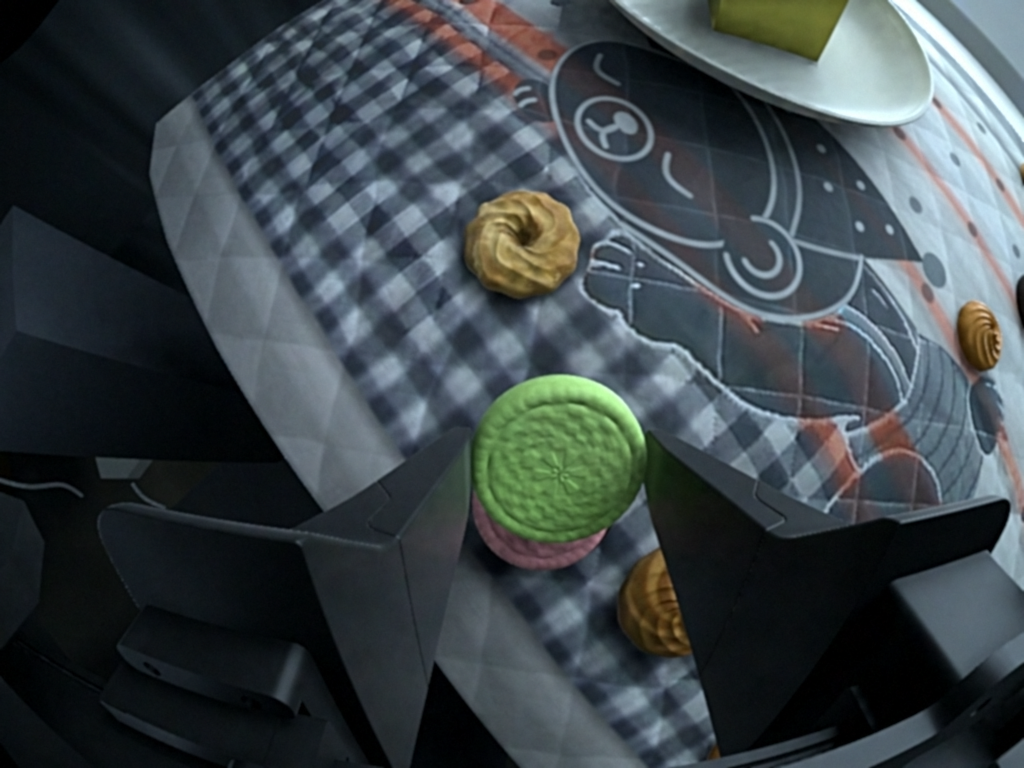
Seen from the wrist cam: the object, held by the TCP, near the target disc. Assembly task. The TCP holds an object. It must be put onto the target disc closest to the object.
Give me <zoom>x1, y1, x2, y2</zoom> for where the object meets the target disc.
<zoom>340, 270, 760, 690</zoom>
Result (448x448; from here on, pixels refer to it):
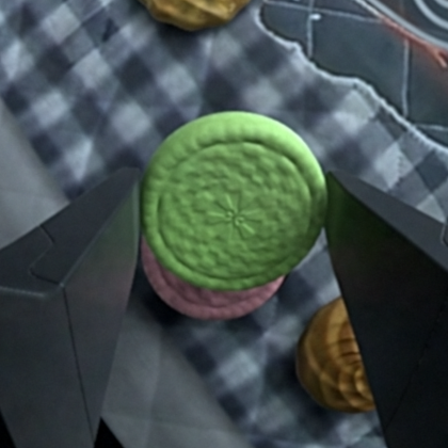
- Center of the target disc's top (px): (215, 248)
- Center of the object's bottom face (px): (231, 196)
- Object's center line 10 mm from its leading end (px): (234, 217)
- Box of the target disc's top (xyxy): [142, 175, 289, 320]
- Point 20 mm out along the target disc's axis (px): (215, 257)
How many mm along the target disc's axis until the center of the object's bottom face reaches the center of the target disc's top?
Can't tell exactly from nearly end-on: probably 5 to 19 mm. A look from the side would help.
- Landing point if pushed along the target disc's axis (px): (229, 197)
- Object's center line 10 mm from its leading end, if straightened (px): (232, 196)
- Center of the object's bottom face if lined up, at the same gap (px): (215, 254)
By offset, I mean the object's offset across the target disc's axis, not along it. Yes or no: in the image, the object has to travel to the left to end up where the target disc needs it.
Yes
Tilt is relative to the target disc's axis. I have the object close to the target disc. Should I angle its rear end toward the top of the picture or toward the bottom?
Top
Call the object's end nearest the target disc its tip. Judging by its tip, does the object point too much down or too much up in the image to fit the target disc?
up
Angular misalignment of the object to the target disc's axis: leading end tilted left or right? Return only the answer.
Left
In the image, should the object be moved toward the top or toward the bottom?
Bottom
